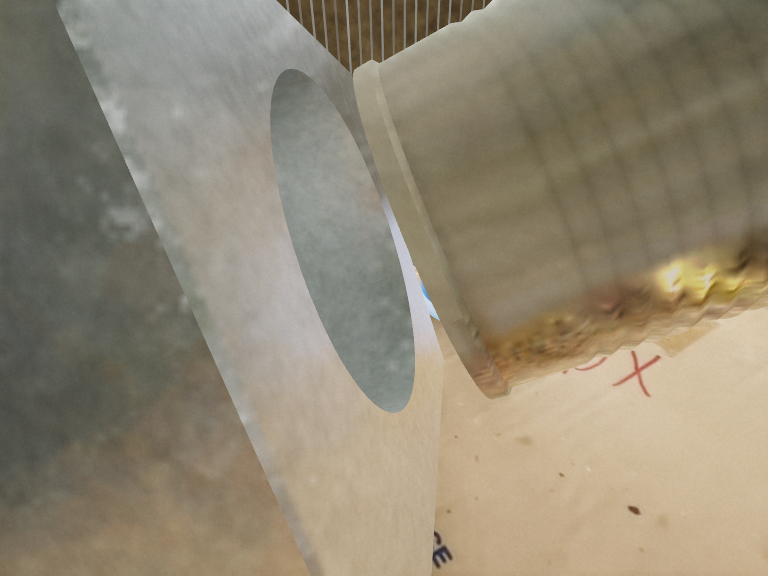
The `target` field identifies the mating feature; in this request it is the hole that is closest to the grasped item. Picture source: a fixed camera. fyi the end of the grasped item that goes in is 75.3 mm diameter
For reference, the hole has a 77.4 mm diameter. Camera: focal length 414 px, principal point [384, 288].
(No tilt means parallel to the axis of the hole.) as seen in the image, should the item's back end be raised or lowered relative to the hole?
it should be lowered.

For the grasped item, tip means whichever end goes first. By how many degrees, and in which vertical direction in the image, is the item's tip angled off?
5.9° down

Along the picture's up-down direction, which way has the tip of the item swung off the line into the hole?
Downward

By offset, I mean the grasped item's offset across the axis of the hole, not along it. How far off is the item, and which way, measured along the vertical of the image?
3 mm toward the bottom
